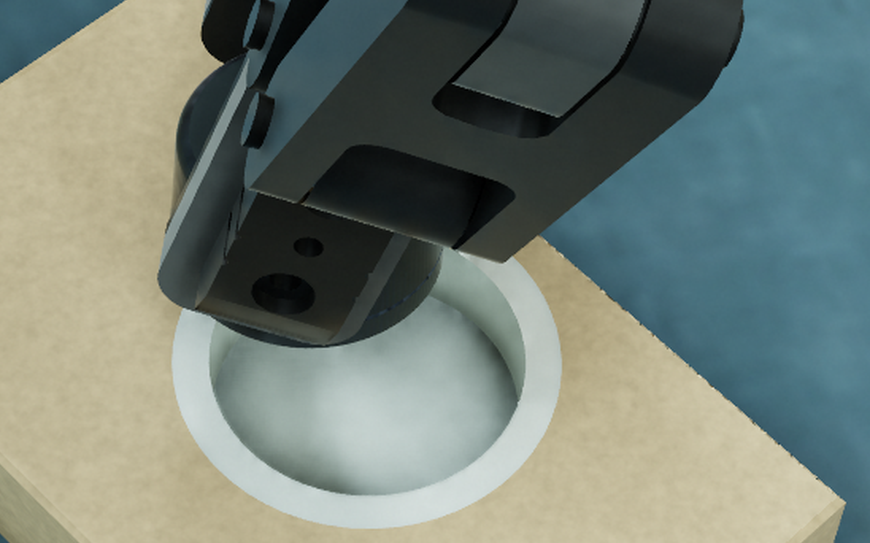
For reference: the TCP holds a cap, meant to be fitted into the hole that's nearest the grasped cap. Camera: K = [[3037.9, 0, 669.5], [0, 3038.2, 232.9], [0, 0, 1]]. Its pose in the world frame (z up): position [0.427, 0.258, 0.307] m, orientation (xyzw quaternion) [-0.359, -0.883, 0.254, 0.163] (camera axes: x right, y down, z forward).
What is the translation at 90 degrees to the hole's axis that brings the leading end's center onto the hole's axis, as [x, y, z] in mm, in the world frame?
[4.0, 14.3, 0.0]

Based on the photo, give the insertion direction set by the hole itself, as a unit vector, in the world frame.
[0.00, 0.00, -1.00]

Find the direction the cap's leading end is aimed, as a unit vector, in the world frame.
[0.08, 0.07, -0.99]

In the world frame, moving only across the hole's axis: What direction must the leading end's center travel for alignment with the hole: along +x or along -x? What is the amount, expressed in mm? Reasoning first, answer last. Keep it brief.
Move right ≈ 7.1 mm, along [-0.72, 0.69, 0.00]
Move farther from the camera ≈ -13.1 mm, along [-0.69, -0.72, 0.00]
x: 7.1 × -0.72 + -13.1 × -0.69 = 3.9 mm
=> 3.9 mm +x

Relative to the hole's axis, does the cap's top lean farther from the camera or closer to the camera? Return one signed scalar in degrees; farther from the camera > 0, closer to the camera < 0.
6

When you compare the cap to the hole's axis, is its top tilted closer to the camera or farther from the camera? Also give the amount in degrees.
6° farther

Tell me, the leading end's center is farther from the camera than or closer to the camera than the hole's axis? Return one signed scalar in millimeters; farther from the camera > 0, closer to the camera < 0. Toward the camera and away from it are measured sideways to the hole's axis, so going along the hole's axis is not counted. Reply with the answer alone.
13.1

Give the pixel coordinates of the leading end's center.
(308, 244)

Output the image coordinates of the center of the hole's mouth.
(368, 358)

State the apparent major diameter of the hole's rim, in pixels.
317

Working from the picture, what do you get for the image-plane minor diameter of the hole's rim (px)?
266

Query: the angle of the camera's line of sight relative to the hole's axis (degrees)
32

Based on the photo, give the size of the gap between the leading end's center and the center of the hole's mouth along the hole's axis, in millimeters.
2.9

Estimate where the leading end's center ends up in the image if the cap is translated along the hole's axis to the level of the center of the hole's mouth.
(307, 259)
